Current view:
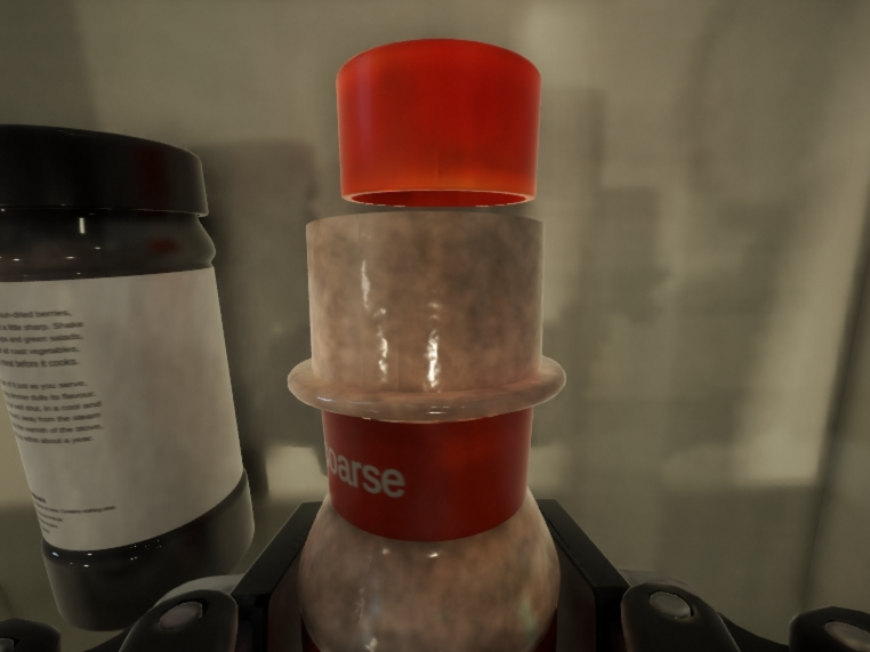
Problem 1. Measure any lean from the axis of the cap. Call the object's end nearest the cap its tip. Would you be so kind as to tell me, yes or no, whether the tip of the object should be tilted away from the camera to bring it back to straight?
No
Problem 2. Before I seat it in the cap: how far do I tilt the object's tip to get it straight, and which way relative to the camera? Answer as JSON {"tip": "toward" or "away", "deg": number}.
{"tip": "toward", "deg": 6}
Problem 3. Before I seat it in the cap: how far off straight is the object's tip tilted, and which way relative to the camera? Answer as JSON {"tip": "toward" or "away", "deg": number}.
{"tip": "away", "deg": 6}
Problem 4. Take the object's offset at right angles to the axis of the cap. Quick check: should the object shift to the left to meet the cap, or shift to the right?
It should shift to the right.
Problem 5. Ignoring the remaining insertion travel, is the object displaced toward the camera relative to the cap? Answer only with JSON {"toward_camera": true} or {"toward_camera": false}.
{"toward_camera": true}
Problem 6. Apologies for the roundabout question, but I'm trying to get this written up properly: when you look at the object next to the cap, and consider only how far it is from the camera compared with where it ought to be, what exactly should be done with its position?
Move it farther from the camera
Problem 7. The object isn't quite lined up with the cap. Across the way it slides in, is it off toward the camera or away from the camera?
toward
